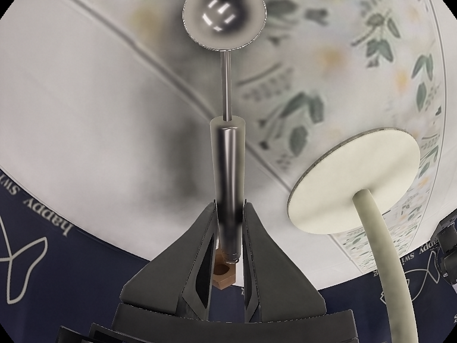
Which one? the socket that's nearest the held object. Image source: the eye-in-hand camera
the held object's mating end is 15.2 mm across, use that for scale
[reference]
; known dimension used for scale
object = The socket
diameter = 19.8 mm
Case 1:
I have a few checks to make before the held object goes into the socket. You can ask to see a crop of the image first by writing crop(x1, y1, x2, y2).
crop(170, 210, 270, 310)
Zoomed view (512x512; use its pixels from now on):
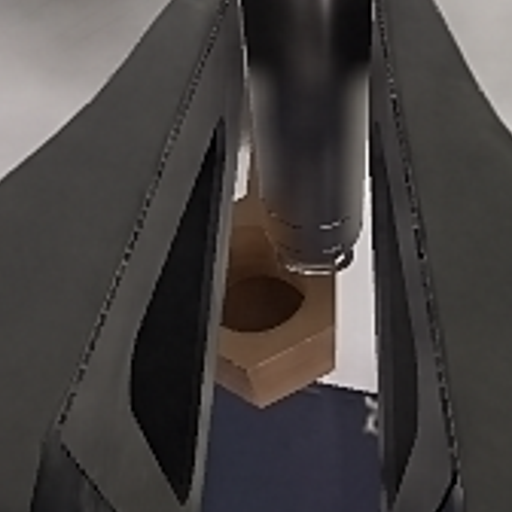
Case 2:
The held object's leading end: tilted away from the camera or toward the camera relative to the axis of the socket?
toward
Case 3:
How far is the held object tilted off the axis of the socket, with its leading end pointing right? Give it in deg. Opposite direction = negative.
-2
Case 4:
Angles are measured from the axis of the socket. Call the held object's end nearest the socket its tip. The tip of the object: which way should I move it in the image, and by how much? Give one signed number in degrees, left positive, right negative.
-2°
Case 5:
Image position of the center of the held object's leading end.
[314, 272]
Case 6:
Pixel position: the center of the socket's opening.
[250, 278]
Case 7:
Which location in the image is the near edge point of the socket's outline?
[258, 332]
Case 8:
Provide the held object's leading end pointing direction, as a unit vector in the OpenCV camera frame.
[0.03, 0.82, 0.57]
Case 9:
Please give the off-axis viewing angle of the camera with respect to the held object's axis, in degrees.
27 degrees
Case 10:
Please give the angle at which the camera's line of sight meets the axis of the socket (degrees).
18 degrees
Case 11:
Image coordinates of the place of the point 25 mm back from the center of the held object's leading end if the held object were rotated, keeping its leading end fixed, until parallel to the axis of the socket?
[312, 221]
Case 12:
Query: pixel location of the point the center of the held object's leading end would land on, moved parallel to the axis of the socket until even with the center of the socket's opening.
[314, 273]
